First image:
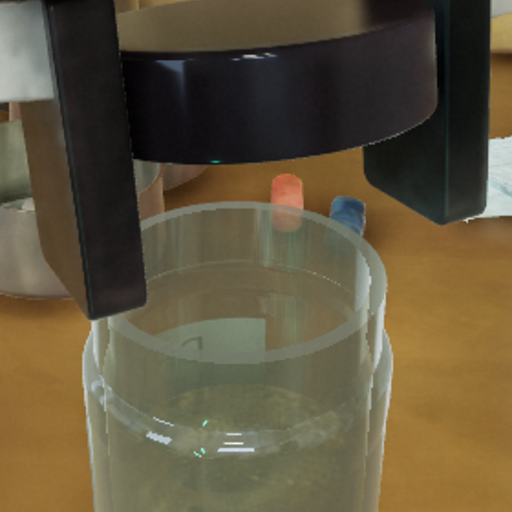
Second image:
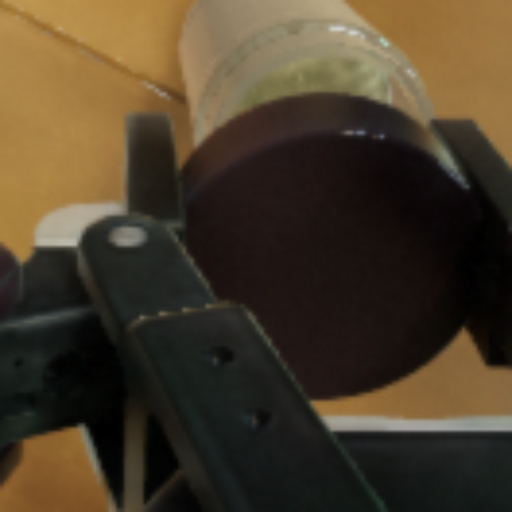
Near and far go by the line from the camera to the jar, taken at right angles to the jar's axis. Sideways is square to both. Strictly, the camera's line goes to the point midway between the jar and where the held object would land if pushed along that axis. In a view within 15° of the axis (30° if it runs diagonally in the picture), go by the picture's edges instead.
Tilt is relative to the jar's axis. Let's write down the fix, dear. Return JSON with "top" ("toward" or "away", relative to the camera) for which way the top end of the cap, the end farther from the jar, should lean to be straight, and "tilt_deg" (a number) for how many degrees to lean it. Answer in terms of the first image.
{"top": "toward", "tilt_deg": 9}
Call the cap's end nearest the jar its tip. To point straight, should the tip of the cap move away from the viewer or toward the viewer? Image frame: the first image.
away
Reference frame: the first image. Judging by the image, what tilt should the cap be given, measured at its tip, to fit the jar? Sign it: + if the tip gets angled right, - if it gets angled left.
-5°
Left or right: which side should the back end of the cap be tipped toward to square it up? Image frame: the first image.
Right
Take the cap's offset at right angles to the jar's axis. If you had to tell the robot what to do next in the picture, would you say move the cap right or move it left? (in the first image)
I'd say move it left.
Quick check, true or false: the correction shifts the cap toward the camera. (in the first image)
True
